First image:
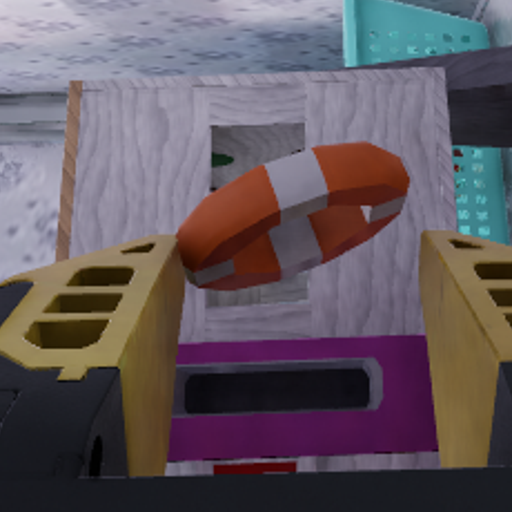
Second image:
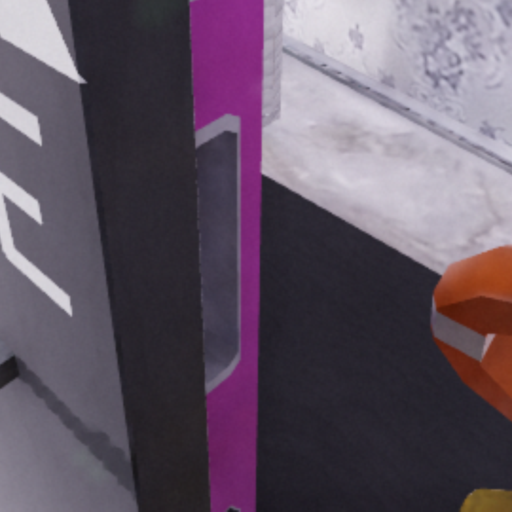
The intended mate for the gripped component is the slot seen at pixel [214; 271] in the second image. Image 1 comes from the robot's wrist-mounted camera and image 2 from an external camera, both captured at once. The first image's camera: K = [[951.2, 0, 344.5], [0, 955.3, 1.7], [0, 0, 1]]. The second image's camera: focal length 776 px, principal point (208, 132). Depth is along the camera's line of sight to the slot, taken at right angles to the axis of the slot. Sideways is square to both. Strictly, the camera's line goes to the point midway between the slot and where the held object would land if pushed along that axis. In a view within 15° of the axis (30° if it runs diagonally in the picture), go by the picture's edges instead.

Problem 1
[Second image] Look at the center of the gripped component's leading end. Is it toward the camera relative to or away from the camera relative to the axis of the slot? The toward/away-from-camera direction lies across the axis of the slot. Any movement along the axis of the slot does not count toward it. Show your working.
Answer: Leading end at (439, 296), slot at (214, 271)
Gap along the axis ≈ 23.3 mm
Pushed straight in, it lands at (319, 226)
Its miss has a component of 66.4 px away from the camera
Scale that way ≈ 3.03 px/mm
Offset = 66.4 / 3.03 = 21.9 mm
Answer: away
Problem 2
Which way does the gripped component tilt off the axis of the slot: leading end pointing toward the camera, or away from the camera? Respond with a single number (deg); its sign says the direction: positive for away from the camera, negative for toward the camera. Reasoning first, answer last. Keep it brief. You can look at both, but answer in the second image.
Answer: Leading end at (439, 296)
10 mm back along its center line: (503, 328)
If it were straight, that would be at (500, 330)
The difference has a component of 2.1 px away from the camera
At about 1.65 px/mm, that's 2.1 / 1.65 = 1.3 mm
Its back end leans asin(1.3 / 10) = 7° that way, so its leading end points toward the camera
Answer: -7
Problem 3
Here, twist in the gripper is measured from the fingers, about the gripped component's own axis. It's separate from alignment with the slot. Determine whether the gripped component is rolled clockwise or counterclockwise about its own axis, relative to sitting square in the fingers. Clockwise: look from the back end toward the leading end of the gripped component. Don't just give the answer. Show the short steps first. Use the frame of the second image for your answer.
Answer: Across its leading end, its midline runs from (425, 319) to (452, 273)
Square in the fingers, that would run from (427, 313) to (451, 279)
So it's rolled about 20° counterclockwise
Answer: counterclockwise
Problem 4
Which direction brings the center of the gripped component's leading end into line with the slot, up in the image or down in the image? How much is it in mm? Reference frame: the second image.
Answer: 14.7 mm down
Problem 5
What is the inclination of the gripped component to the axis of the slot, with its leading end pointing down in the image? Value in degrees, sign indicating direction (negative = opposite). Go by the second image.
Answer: 3
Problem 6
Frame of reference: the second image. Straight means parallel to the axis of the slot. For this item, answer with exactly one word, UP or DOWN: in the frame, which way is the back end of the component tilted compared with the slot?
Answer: UP
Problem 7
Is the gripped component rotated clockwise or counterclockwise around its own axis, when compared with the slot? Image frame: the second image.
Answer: counterclockwise
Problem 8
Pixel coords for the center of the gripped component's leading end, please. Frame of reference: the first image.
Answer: (294, 254)
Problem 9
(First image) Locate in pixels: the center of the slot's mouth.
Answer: (268, 387)
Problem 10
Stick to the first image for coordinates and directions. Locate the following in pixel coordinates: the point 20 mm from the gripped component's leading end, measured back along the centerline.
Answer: (294, 224)
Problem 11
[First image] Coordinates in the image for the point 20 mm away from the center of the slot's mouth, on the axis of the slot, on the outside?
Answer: (261, 382)
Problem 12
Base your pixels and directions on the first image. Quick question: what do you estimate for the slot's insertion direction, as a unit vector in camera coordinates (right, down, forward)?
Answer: [0.01, 0.41, 0.91]
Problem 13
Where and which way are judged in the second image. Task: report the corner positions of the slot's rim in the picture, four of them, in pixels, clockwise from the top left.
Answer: (182, 155), (237, 123), (238, 358), (195, 394)
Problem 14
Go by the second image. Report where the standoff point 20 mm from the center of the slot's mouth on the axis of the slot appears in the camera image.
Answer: (322, 345)
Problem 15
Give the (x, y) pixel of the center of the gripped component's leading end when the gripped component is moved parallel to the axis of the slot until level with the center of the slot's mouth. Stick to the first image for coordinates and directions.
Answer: (299, 271)
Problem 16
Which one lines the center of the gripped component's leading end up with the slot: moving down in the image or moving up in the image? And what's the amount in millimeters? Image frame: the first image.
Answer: 25.6 mm down
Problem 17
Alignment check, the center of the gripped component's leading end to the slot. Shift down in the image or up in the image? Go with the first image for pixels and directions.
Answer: down
